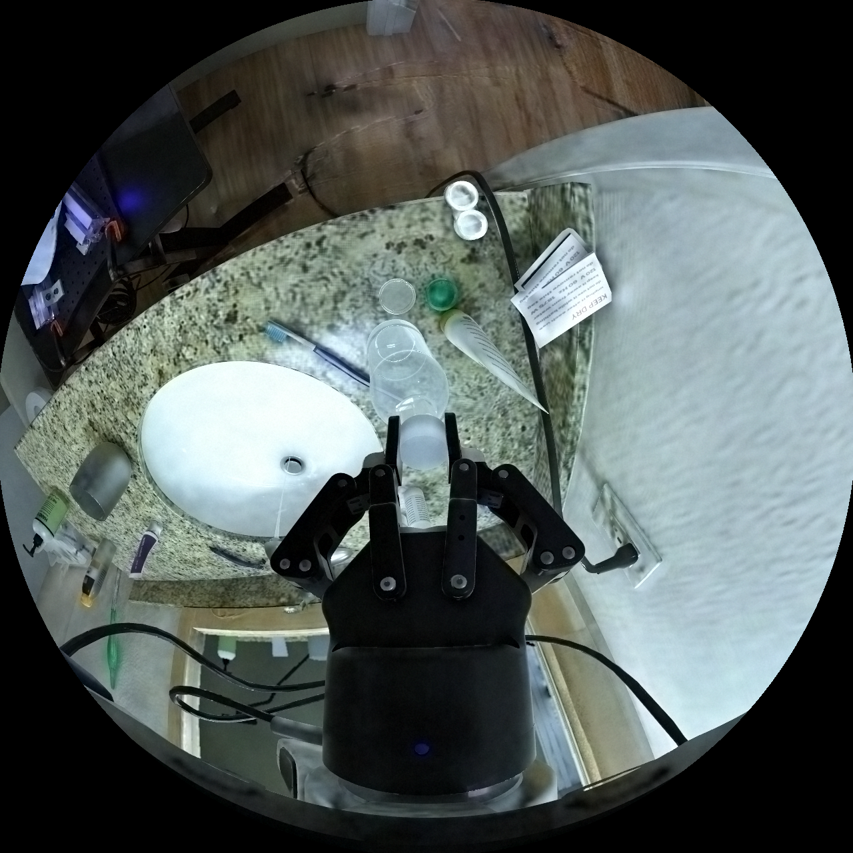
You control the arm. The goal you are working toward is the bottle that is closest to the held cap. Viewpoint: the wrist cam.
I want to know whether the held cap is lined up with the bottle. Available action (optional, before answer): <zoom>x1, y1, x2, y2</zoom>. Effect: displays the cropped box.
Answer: <zoom>380, 370, 480, 470</zoom>
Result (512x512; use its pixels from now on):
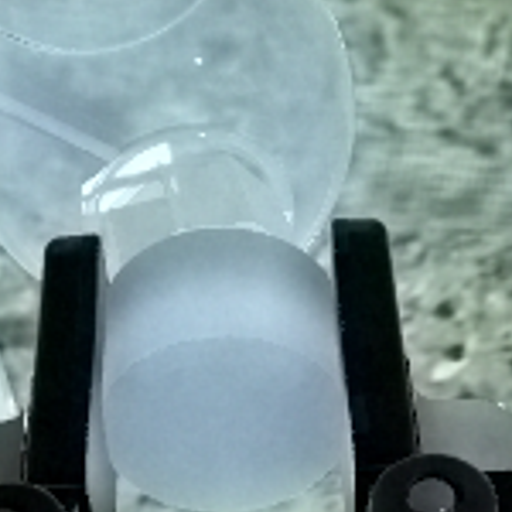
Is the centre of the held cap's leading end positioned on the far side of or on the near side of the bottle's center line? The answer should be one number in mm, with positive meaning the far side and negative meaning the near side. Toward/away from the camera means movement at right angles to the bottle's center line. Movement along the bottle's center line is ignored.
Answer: 0.0
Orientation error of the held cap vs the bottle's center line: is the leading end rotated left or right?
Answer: right
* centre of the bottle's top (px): [214, 302]
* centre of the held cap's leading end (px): [221, 322]
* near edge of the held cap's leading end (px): [191, 228]
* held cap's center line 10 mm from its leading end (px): [222, 380]
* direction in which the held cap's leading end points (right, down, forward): [-0.03, -0.64, 0.77]
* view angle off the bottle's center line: 37 degrees
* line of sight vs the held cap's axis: 41 degrees
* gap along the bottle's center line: 4.3 mm
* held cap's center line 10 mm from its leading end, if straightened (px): [236, 374]
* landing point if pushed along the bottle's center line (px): [214, 301]
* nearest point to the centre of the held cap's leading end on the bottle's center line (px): [221, 322]
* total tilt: 10 degrees
